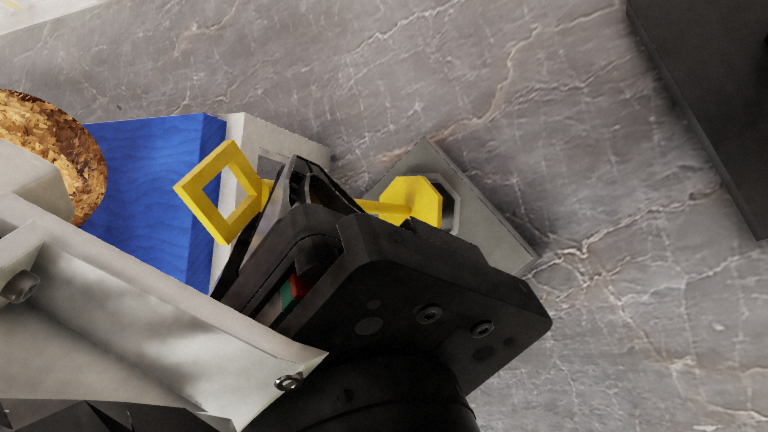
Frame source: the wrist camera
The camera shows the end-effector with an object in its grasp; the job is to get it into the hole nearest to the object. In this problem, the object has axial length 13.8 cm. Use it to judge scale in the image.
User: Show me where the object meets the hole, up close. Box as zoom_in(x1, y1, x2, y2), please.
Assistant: zoom_in(140, 40, 510, 410)
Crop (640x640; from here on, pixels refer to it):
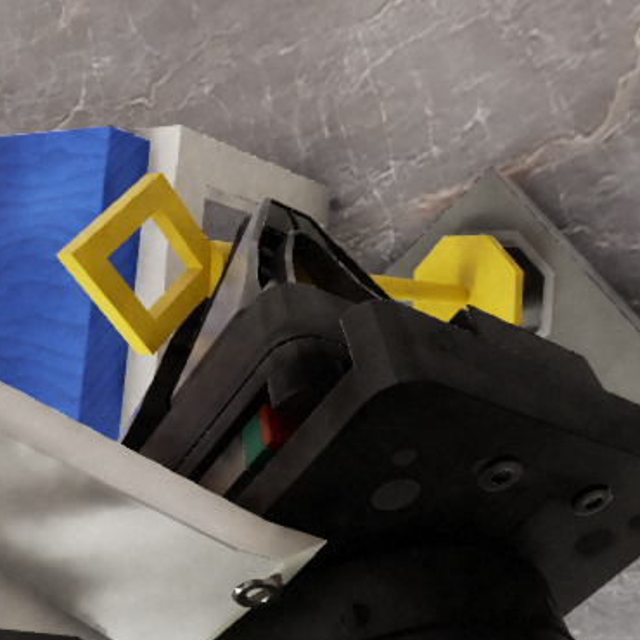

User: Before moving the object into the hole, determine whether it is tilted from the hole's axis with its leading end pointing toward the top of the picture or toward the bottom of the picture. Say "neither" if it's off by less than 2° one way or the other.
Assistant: up

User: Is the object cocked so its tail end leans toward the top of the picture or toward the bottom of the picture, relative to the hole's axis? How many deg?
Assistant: down, 5°

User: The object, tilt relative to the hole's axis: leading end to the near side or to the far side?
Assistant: near side

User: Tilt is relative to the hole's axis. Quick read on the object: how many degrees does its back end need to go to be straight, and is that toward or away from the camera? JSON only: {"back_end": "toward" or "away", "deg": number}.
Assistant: {"back_end": "toward", "deg": 7}

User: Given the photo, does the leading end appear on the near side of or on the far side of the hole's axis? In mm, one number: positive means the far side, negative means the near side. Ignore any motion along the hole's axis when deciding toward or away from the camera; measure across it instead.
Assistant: 3

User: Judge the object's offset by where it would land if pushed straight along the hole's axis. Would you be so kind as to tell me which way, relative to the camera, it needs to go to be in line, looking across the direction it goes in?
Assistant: Toward the camera
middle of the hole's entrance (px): (484, 299)
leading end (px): (470, 296)
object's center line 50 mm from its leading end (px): (372, 286)
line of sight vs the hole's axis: 23°
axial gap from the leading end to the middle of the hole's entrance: 5 mm
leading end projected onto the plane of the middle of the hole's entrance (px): (475, 297)
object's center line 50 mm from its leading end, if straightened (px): (395, 275)
